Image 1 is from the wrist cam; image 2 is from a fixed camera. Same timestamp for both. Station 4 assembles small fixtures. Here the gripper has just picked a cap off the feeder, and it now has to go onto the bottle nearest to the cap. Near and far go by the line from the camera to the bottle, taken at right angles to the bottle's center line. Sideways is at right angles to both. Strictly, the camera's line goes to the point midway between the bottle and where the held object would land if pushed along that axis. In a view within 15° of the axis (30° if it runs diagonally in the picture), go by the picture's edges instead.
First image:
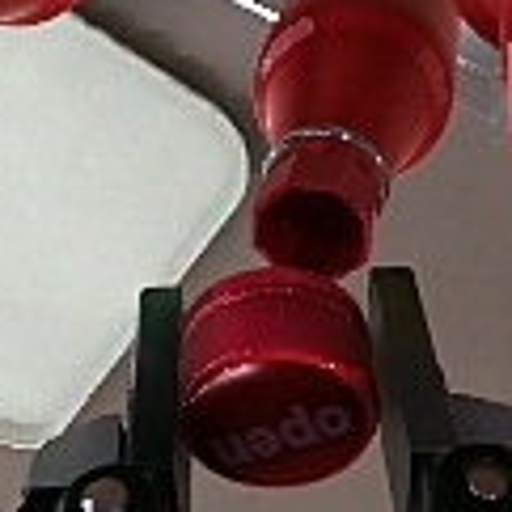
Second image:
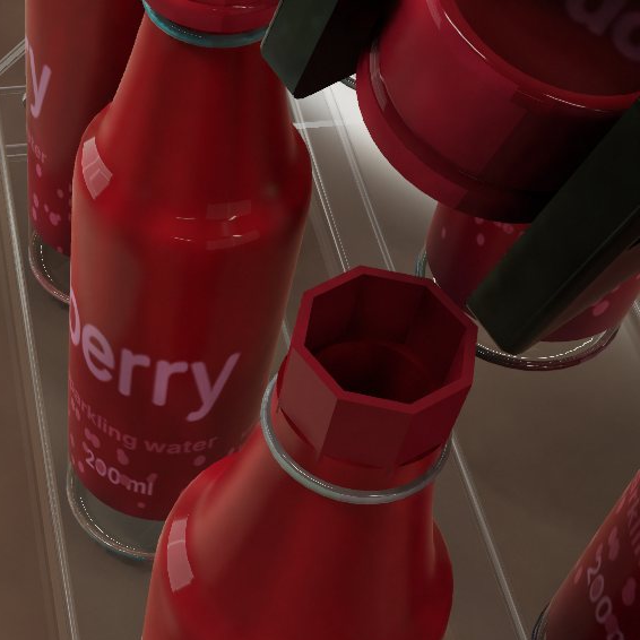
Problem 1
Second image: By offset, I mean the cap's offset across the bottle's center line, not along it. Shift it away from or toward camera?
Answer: Toward
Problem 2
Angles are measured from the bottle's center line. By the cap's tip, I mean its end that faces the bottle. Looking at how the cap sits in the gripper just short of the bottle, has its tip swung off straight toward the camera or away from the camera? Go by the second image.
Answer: Its tip has swung 7° away from the camera.
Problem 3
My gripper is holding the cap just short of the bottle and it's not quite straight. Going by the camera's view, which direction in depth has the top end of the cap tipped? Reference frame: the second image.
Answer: Toward the camera
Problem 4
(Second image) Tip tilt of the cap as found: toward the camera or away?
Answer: As found, the tip is tilted 7° away from the camera.
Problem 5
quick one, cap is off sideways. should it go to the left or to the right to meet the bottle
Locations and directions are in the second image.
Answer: to the left
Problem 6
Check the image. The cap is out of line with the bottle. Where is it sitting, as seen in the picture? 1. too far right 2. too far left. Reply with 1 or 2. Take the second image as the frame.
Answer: 1
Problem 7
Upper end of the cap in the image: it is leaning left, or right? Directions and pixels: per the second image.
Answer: right
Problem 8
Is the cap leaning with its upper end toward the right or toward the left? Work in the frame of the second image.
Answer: Its upper end is leaning toward the right.
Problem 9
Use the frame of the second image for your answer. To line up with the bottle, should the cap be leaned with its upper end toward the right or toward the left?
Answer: Its upper end should be leaned toward the left.
